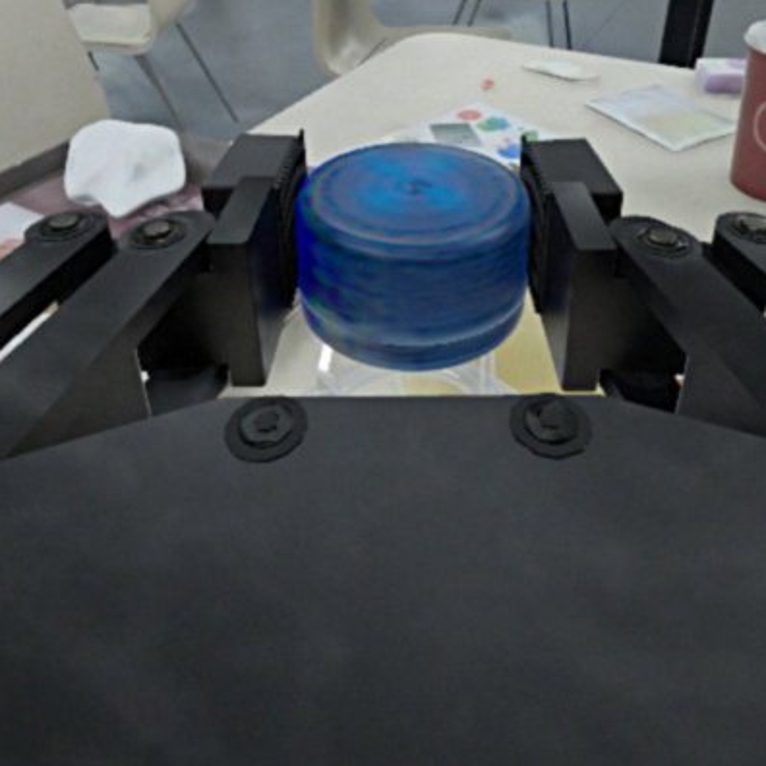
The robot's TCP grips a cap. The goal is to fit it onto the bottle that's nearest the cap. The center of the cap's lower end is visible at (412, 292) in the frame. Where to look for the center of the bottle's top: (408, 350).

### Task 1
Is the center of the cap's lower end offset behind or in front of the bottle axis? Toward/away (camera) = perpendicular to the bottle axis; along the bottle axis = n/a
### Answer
Behind
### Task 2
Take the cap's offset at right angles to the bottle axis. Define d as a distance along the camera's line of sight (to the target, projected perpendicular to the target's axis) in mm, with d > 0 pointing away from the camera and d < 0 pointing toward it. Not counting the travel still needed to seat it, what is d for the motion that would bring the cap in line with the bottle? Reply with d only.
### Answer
-4
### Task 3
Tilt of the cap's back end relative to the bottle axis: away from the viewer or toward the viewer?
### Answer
Away
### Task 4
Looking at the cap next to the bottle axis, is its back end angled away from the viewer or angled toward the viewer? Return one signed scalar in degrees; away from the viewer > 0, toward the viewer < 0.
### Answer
+3
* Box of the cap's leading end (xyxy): [299, 233, 523, 373]
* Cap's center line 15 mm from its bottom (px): (413, 200)
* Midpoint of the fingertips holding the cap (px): (413, 179)
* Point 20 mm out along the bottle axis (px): (407, 235)
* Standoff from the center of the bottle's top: 8 mm
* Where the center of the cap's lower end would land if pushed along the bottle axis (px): (412, 332)
